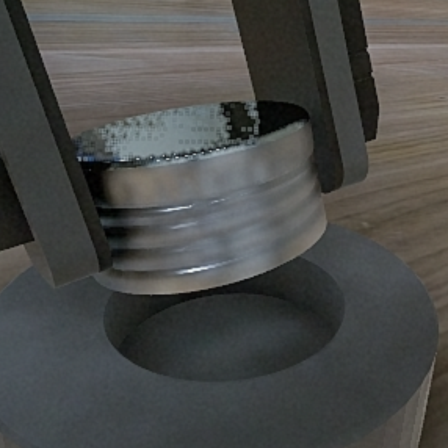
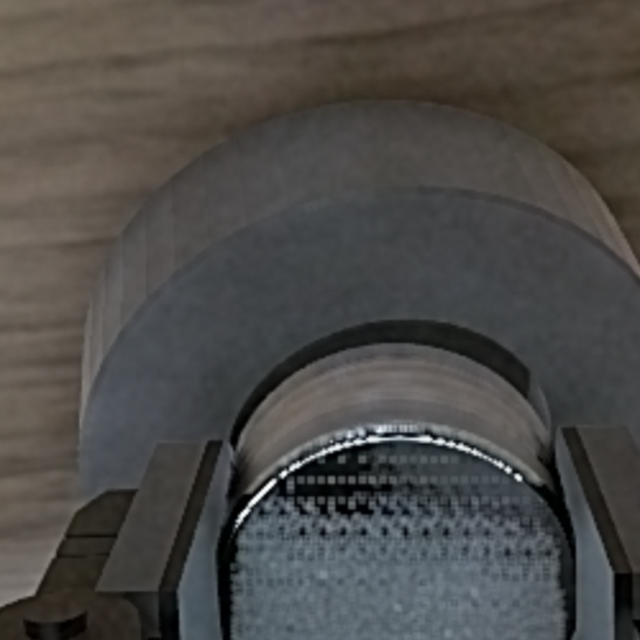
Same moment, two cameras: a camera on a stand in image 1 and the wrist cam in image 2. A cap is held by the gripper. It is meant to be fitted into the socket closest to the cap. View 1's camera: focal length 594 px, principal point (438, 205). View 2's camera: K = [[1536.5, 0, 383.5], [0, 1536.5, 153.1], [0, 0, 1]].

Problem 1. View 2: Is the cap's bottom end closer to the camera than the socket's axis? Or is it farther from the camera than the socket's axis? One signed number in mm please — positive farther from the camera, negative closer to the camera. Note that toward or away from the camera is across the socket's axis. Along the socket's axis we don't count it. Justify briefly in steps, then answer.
View 2: leading end at (394, 496), socket at (390, 455)
View 1: leading end at (215, 238), socket at (231, 302)
Let g be the gap along the axis, d the offset away from view 2's camera, and s the offset to the right in view 2
s ≈ -0.6 mm
In view 2 it looks 4.2 mm out along the axis: 0.65 g + 0.76 d = 4.2
In view 1 it looks 10.2 mm out along the axis: 0.81 g - 0.48 d + 0.33 s = 10.2
Solving: g = 10.7 mm, d = -3.6 mm
So: -3.6
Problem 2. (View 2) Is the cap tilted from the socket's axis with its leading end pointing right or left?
right
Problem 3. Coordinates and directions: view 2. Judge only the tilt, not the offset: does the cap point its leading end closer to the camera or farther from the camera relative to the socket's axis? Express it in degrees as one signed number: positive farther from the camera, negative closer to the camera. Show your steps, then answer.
If it were straight, the cap would be seen about 42° from end-on
It's seen about 29° from end-on
Its tail end leans 42 - 29 = 13° closer to the camera, so its leading end points farther from the camera
So: 13
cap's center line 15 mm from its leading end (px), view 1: (193, 147)
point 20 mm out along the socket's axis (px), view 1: (232, 192)
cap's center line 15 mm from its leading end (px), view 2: (397, 574)
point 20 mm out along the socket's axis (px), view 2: (419, 582)
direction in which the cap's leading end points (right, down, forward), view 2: [-0.01, -0.29, 0.96]
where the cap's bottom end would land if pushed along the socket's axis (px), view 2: (380, 433)
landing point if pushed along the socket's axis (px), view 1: (216, 294)
